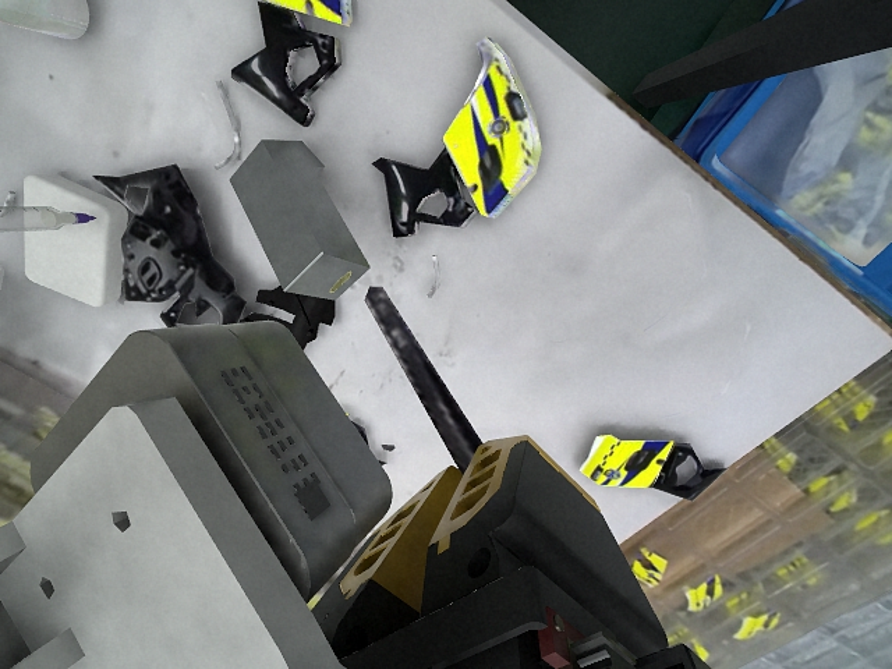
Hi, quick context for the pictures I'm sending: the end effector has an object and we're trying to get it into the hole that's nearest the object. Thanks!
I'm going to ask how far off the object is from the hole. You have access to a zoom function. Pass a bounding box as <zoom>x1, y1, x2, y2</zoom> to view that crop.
<zoom>280, 230, 430, 380</zoom>
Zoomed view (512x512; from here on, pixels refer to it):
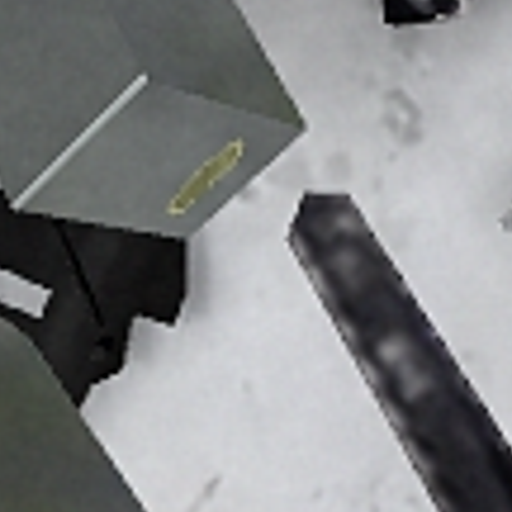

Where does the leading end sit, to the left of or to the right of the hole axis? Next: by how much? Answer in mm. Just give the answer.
9.6 mm right

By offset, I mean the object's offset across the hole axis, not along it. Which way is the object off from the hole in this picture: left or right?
right

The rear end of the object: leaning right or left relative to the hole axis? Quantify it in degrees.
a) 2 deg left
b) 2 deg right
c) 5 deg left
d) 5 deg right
b

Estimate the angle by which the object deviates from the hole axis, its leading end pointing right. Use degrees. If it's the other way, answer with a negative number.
-2

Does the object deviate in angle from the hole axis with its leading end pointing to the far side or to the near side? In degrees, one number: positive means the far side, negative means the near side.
-1

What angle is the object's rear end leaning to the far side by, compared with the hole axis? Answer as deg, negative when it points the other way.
1

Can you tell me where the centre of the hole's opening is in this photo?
(206, 177)

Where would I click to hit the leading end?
(302, 195)

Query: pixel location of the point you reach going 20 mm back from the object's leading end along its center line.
(378, 320)

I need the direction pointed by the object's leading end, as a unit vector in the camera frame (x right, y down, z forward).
[-0.52, -0.81, 0.28]

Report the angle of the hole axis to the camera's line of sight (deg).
60

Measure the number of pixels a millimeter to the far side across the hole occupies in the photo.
3.9

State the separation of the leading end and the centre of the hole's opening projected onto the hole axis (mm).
9.9

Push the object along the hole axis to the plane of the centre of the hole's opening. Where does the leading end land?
(268, 135)

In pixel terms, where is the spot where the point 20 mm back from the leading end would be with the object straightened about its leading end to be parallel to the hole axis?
(373, 321)
